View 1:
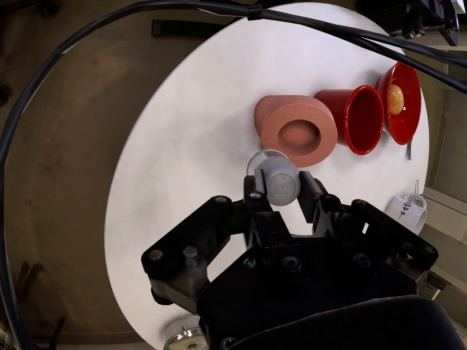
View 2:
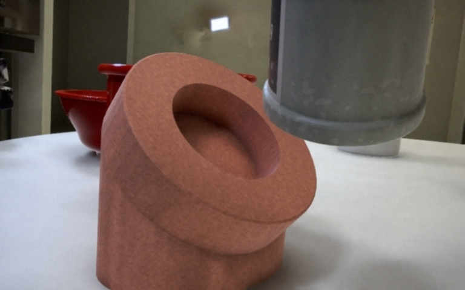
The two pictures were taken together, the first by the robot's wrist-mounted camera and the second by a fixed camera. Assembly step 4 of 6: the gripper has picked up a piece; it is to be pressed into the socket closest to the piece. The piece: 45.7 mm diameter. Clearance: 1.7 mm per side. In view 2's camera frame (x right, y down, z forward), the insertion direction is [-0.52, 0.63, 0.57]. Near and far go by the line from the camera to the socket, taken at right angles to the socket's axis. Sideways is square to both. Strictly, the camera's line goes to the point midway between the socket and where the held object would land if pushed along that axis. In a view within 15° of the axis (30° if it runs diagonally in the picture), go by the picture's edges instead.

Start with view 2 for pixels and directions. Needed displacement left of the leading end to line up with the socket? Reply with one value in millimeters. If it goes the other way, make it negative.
23.6
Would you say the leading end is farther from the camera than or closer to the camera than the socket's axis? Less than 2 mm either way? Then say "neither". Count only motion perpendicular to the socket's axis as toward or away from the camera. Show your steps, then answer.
View 2: leading end at (340, 106), socket at (228, 128)
View 1: leading end at (269, 171), socket at (299, 138)
Let g be the gap along the axis, d the offset away from view 2's camera, and s the offset to the right in view 2
s ≈ 23.6 mm
In view 2 it looks 25.5 mm out along the axis: 0.84 g + 0.55 d - 0.04 s = 25.5
In view 1 it looks -32.0 mm across the axis (right is positive): 0.79 d - 0.61 s = -32.0
Solving: g = 46.1 mm, d = -22.3 mm
So: closer
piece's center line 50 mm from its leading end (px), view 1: (277, 181)
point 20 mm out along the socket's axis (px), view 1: (300, 149)
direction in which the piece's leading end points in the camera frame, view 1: [0.03, -0.17, 0.99]
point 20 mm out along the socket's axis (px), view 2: (256, 92)
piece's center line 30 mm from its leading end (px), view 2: (349, 4)
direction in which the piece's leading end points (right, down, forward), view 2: [0.05, 0.84, 0.54]
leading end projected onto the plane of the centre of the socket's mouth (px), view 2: (254, 196)
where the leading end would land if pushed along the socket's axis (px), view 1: (271, 144)
